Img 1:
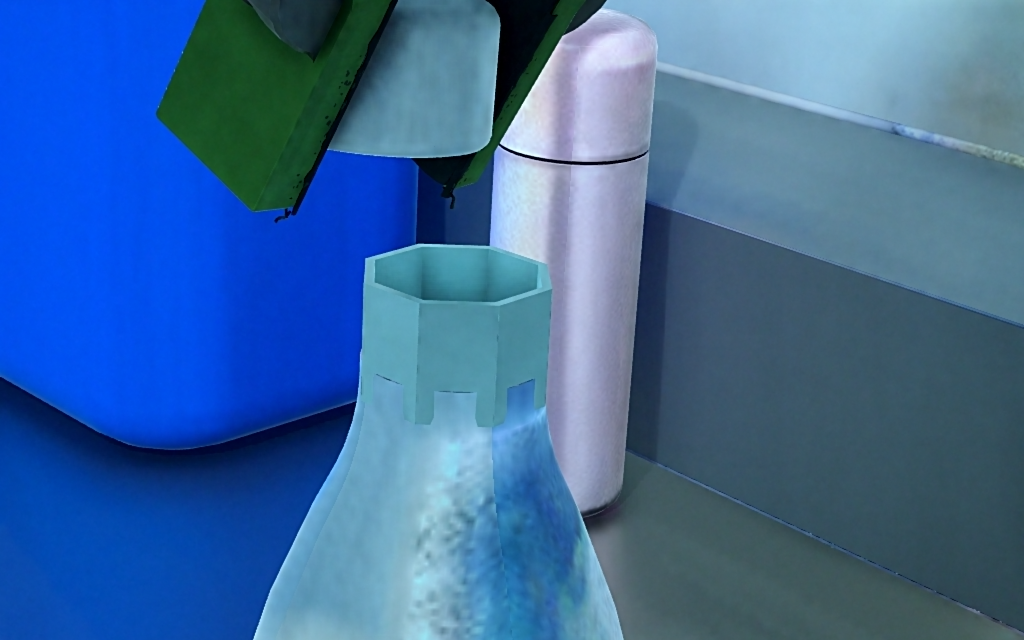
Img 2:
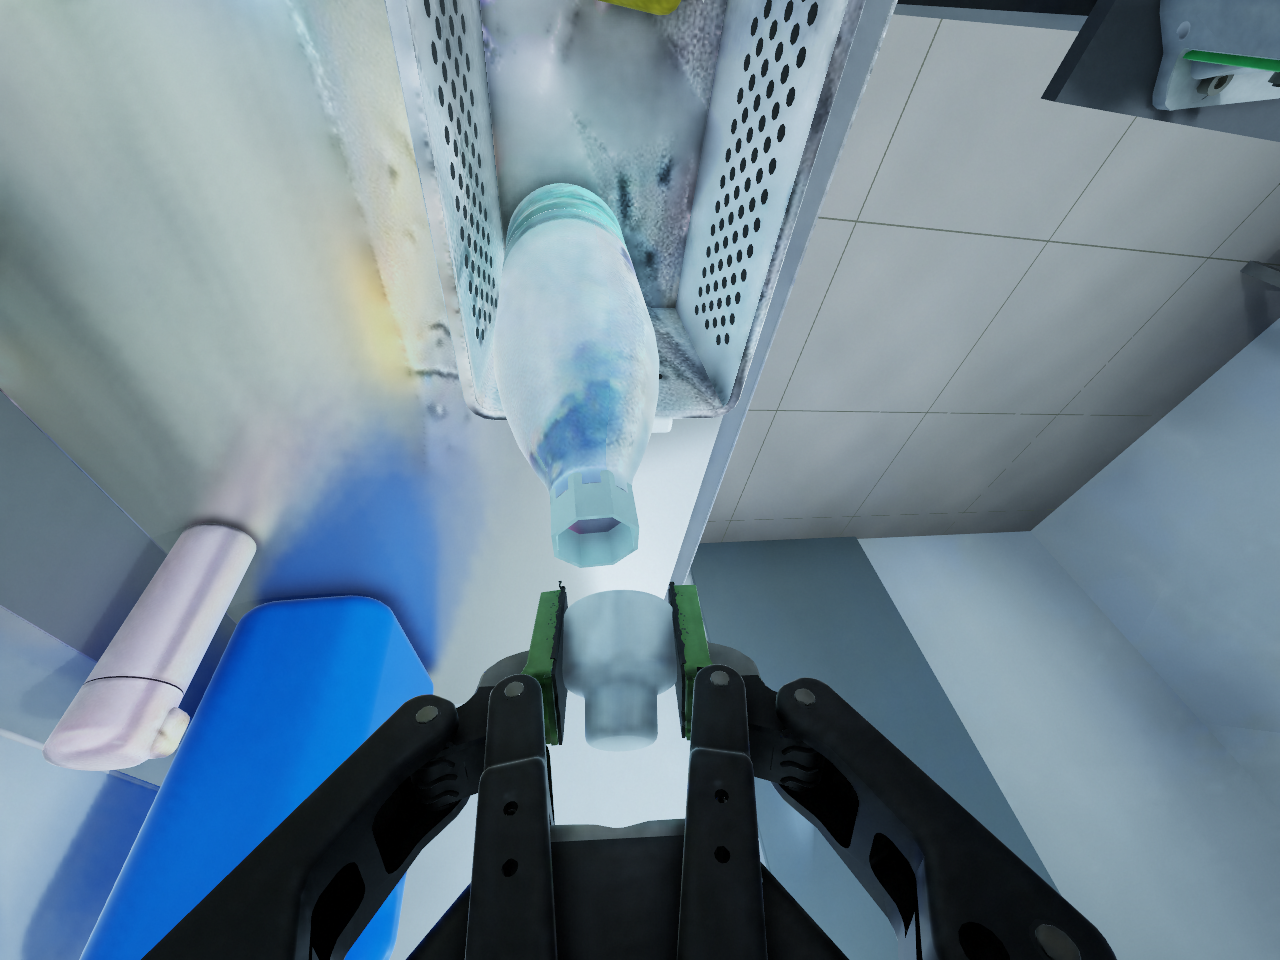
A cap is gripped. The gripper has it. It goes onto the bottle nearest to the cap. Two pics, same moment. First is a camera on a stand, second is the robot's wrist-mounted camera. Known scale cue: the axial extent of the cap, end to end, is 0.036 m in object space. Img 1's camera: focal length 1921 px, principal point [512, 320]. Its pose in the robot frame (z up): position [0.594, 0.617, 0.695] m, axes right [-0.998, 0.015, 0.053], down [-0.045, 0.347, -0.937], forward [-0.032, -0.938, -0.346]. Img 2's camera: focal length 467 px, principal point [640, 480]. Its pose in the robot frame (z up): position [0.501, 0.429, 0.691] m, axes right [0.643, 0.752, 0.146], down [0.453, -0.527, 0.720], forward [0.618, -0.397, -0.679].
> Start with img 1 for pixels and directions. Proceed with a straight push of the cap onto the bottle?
No. Tilt the cap's rear end 3.2° left and 5.1° towards the camera, pivoting on its leading end. Move the cap 13.4 mm right and 5.4 mm towards the camera. Then slide it straight on.
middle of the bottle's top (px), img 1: [457, 272]
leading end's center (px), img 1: [371, 136]
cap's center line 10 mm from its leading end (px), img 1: [377, 67]
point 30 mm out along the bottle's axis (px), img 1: [467, 73]
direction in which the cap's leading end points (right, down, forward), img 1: [-0.10, 0.96, 0.26]
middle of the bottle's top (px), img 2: [596, 542]
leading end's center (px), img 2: [619, 615]
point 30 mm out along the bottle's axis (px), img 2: [605, 631]
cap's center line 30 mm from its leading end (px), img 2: [621, 719]
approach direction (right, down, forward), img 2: [-0.15, -0.72, 0.68]
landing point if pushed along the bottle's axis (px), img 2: [613, 564]
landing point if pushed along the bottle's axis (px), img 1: [368, 257]
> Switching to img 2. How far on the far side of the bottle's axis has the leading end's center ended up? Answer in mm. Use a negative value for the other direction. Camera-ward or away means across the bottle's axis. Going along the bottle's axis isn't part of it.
13.6
